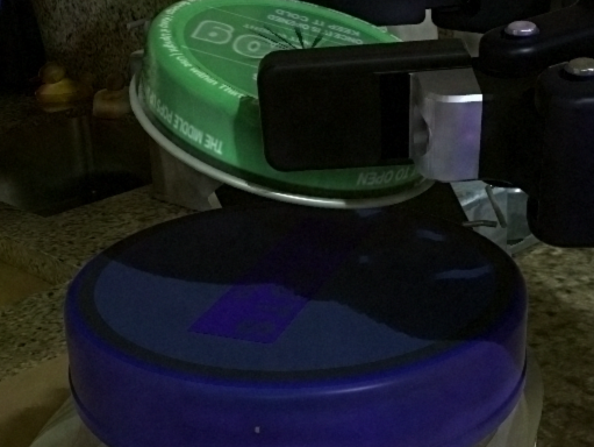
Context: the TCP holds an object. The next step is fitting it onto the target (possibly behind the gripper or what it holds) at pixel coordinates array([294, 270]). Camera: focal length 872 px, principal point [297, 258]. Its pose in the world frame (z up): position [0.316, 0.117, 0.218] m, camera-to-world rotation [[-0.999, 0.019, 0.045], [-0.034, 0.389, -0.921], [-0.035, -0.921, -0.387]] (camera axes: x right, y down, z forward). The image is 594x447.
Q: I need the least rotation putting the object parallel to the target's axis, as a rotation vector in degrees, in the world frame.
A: [12, 16, 0]
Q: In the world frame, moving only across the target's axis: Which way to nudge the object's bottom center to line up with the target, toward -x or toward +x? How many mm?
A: +x, 0.4 mm
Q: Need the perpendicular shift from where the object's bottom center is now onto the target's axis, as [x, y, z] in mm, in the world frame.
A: [0.4, -0.2, 0.0]
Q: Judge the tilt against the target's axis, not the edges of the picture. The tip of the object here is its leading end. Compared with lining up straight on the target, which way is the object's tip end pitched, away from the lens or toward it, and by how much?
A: Away from the lens, 13°
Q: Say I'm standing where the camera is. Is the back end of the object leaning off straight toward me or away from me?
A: Toward
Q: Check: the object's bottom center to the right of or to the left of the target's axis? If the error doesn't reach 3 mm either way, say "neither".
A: neither
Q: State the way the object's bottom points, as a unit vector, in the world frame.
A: [0.27, -0.21, -0.94]
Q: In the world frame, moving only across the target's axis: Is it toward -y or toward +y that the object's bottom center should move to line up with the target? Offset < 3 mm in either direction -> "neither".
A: neither
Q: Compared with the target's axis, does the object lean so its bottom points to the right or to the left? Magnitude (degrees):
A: Left, 15°
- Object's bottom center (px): [290, 118]
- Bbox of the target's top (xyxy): [64, 197, 525, 386]
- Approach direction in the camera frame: [0.04, 0.92, 0.39]
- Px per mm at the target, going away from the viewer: 1.6
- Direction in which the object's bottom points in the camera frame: [-0.23, 0.79, 0.57]
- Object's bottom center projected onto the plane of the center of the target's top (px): [295, 270]
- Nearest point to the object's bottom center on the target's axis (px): [288, 118]
